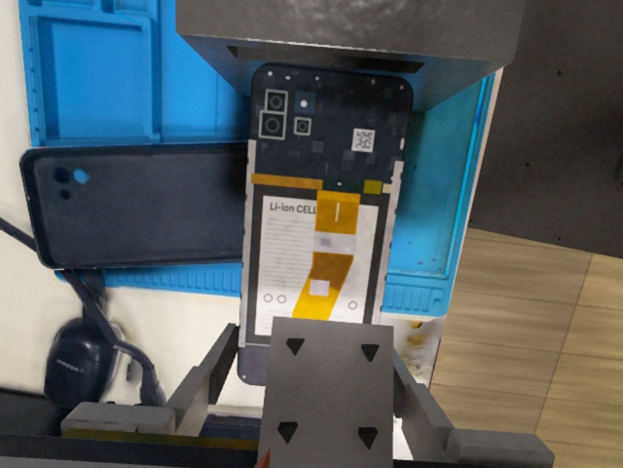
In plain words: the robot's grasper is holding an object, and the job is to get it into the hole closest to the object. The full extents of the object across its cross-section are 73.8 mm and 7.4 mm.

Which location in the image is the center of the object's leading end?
(334, 72)
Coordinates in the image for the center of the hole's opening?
(325, 60)
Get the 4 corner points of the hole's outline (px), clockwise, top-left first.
(225, 45), (425, 62), (415, 73), (235, 58)
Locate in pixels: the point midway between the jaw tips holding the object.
(306, 341)
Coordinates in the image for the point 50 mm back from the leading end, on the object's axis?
(323, 183)
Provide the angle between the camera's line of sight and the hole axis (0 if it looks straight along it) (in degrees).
71°
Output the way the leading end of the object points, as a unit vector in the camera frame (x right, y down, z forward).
[0.09, -0.98, -0.20]
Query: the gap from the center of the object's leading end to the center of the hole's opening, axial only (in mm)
1.0 mm
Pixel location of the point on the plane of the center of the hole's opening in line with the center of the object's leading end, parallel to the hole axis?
(334, 69)
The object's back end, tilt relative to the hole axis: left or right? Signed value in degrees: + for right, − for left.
0
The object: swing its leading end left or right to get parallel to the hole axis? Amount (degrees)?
0°
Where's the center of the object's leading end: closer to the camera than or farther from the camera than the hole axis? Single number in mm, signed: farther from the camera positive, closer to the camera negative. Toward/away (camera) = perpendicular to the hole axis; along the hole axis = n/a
10.5
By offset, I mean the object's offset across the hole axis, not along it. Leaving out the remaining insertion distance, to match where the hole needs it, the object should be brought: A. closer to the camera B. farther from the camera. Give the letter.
A
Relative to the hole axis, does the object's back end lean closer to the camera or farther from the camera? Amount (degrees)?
0°
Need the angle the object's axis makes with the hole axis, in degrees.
0°
